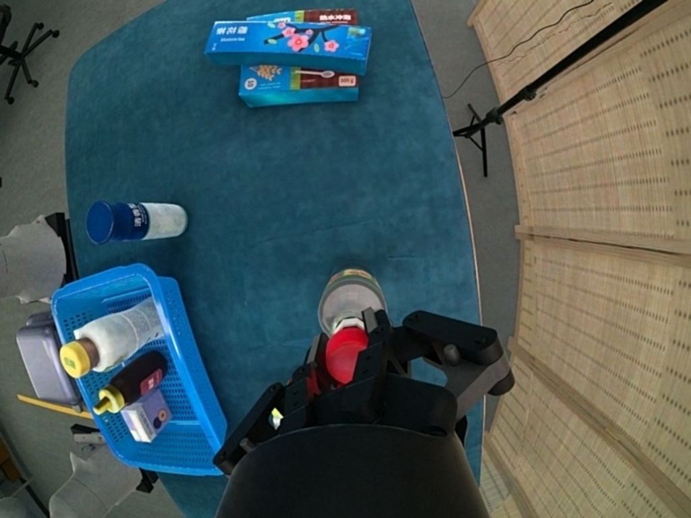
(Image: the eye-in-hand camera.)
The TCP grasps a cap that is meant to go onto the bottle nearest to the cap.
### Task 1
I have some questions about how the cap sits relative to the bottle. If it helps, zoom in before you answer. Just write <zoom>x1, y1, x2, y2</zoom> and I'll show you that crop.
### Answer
<zoom>310, 300, 410, 400</zoom>
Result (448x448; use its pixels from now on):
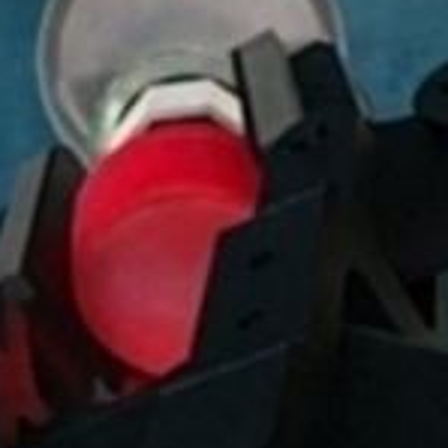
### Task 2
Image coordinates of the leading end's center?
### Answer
(189, 226)
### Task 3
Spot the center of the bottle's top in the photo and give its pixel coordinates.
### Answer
(188, 179)
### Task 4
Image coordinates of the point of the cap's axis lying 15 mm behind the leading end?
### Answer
(191, 285)
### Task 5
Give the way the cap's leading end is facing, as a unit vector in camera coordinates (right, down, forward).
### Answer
[0.01, -0.22, 0.98]
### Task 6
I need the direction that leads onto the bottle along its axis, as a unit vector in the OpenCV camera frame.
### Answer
[0.03, -0.12, 0.99]
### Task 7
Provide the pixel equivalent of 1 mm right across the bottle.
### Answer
6.5
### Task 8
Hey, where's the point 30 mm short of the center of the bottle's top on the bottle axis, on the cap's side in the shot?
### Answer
(186, 262)
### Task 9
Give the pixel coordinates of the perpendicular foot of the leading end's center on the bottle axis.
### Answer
(187, 258)
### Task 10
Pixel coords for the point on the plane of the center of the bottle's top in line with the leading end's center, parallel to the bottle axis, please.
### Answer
(191, 150)
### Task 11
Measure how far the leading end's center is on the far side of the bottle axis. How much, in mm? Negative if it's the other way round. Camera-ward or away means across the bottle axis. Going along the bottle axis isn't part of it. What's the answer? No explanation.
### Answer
-4.8
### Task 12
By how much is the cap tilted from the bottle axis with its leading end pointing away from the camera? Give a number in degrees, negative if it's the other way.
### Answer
-6
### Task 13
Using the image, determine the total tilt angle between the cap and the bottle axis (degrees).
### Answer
6 degrees
